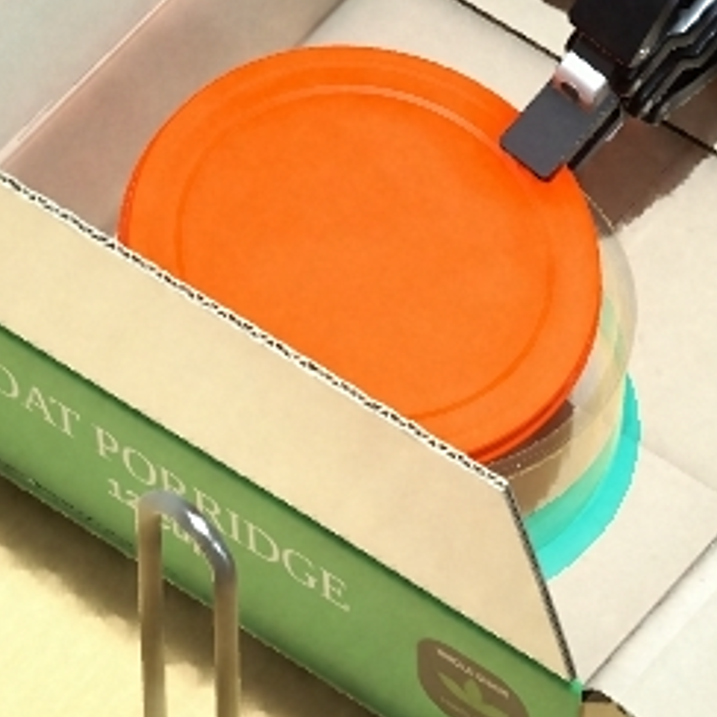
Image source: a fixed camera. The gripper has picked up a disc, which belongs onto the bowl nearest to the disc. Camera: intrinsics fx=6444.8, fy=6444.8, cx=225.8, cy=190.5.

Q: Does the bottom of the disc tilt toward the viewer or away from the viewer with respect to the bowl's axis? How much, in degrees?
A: 7 degrees away

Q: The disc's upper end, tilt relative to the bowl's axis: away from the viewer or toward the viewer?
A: toward

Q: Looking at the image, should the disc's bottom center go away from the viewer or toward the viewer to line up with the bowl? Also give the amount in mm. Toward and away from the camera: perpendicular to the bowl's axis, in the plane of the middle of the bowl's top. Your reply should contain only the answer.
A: 6.0 mm away

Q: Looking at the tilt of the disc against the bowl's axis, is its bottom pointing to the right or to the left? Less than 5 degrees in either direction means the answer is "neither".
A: left

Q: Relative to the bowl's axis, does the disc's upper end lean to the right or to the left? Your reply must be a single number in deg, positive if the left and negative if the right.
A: -10
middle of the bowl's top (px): [410, 302]
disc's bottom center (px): [360, 265]
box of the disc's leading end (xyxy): [118, 54, 600, 483]
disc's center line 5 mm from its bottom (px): [363, 257]
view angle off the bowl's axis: 36 degrees
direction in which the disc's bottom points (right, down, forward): [-0.16, 0.49, 0.86]
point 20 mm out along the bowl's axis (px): [410, 265]
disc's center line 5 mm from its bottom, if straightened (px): [360, 256]
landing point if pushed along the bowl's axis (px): [360, 316]
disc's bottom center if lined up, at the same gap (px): [411, 250]
